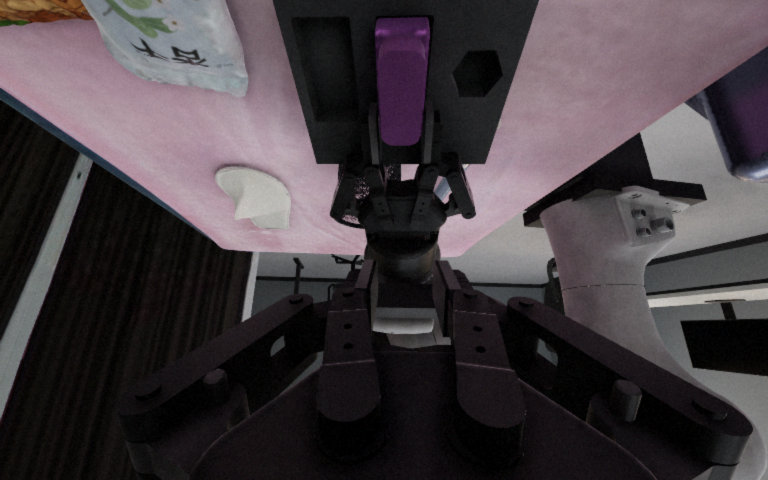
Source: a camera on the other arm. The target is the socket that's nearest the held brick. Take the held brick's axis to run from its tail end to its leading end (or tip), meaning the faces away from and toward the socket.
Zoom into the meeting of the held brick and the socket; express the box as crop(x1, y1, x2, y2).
crop(290, 0, 490, 200)
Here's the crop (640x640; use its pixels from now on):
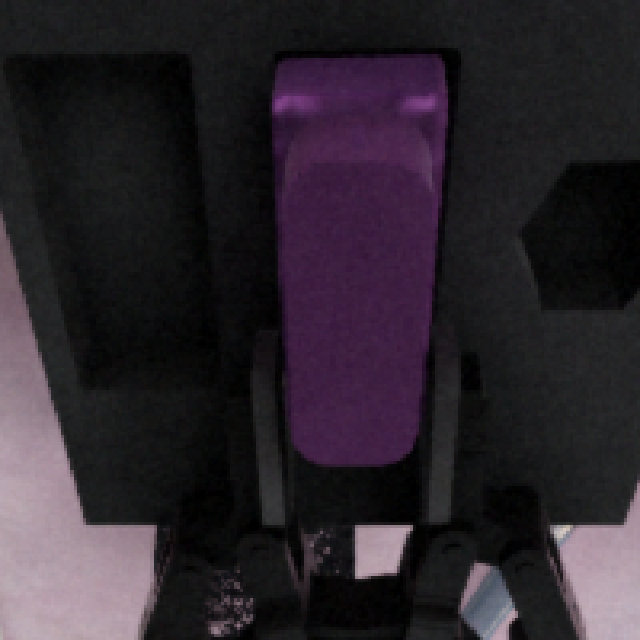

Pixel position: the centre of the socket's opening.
(360, 243)

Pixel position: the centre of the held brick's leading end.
(357, 239)

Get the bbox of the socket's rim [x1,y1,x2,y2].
[268, 47, 462, 389]

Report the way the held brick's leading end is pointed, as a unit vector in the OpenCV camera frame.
[0.04, -0.81, 0.59]

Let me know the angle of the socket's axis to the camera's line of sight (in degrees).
26°

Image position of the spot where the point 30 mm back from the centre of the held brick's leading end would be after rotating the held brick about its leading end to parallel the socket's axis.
(357, 319)

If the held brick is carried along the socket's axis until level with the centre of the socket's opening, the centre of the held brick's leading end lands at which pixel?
(357, 235)
